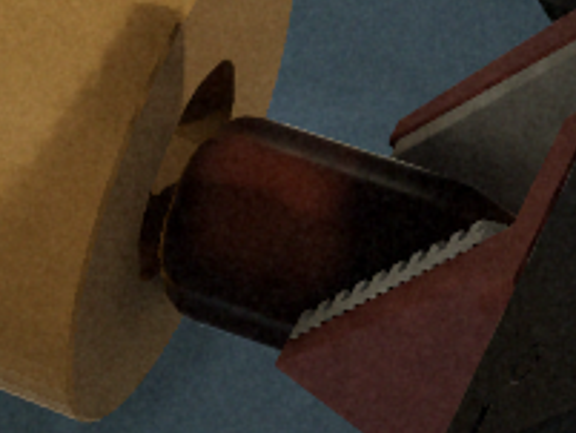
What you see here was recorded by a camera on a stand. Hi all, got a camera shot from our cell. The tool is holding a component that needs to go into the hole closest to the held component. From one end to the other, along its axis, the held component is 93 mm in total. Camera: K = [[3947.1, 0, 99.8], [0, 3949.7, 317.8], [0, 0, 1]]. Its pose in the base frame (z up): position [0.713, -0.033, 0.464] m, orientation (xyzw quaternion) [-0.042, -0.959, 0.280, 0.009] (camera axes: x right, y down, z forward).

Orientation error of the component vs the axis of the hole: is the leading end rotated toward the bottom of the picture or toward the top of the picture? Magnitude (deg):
2 degrees down
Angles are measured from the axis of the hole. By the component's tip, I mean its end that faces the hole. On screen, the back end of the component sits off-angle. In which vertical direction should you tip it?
Down
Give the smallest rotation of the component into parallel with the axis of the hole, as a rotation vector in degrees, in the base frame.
[-2, -4, 0]
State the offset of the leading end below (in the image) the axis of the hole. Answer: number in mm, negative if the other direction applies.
3.9
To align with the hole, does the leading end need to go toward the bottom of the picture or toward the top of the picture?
up
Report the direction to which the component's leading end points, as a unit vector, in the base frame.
[0.86, -0.50, -0.08]
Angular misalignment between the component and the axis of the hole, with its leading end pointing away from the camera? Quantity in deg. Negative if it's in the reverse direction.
4
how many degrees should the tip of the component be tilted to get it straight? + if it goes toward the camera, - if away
+4°
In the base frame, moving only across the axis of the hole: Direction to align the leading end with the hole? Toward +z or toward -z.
+z
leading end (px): [188, 206]
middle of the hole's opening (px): [187, 171]
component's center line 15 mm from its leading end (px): [301, 244]
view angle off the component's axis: 74 degrees
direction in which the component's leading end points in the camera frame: [-0.90, -0.31, 0.30]
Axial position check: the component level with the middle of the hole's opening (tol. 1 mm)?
yes
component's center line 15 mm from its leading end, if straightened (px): [300, 249]
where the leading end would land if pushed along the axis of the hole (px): [182, 203]
